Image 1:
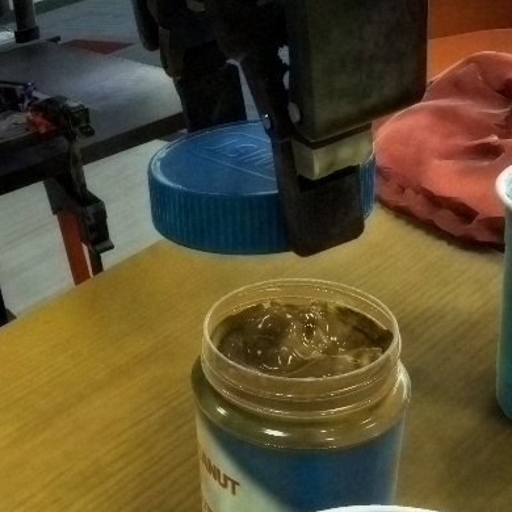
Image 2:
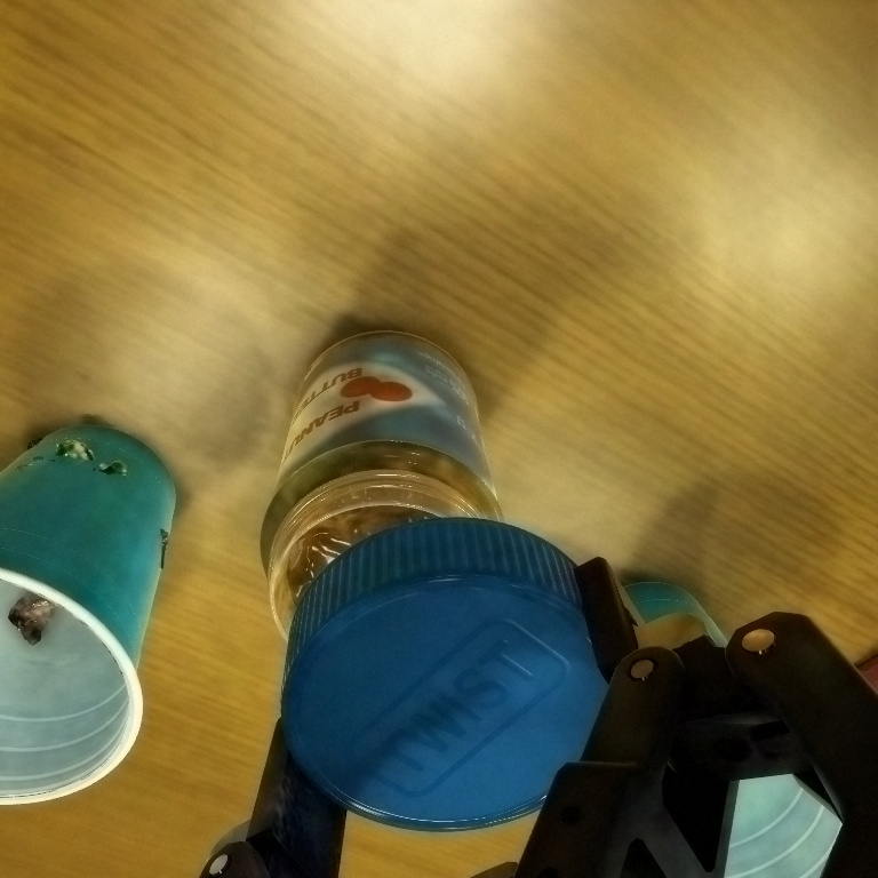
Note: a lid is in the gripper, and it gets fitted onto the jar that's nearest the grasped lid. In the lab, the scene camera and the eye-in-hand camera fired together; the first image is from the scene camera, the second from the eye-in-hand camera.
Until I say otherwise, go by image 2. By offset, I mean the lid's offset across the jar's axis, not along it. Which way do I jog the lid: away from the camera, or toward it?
away
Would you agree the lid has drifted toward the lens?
Yes
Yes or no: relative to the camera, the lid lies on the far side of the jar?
No
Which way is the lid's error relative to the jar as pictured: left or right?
Right
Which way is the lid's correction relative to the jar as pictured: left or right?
Left
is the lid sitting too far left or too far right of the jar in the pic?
too far right
